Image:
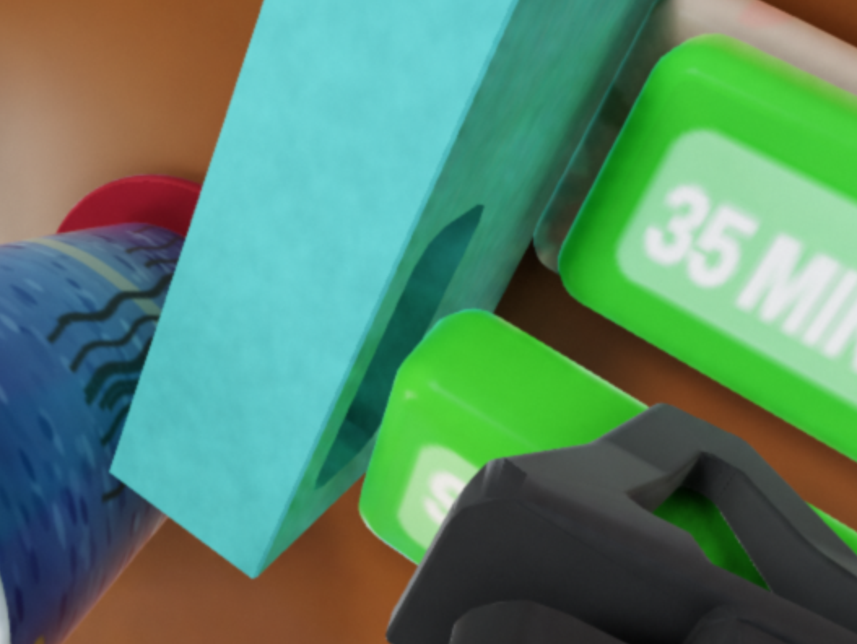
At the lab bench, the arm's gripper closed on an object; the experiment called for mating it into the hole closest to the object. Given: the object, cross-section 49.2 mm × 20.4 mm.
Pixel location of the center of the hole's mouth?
(397, 351)
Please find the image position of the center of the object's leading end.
(396, 410)
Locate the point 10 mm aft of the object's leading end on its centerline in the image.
(448, 444)
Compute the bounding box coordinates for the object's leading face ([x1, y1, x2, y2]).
[351, 310, 445, 498]
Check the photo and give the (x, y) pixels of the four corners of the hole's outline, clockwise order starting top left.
(427, 238), (493, 193), (373, 439), (305, 502)
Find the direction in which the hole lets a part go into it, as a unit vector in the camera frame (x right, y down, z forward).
[-0.80, -0.52, 0.30]
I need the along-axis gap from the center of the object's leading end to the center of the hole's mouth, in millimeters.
5.2 mm
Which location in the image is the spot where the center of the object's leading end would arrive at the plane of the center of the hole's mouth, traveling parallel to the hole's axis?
(370, 393)
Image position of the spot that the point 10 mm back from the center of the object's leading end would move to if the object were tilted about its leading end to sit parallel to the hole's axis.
(448, 444)
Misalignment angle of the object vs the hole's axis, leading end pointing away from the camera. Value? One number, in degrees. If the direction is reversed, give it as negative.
0
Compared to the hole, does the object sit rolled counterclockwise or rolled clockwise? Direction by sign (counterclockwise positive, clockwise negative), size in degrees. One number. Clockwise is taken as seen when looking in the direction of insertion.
+21
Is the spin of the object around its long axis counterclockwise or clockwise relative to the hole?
Counterclockwise
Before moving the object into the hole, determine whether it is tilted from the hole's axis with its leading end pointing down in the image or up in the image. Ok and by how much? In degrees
0 degrees
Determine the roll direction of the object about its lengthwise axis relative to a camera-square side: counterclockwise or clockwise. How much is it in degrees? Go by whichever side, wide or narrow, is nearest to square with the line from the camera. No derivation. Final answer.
Clockwise, 34 degrees
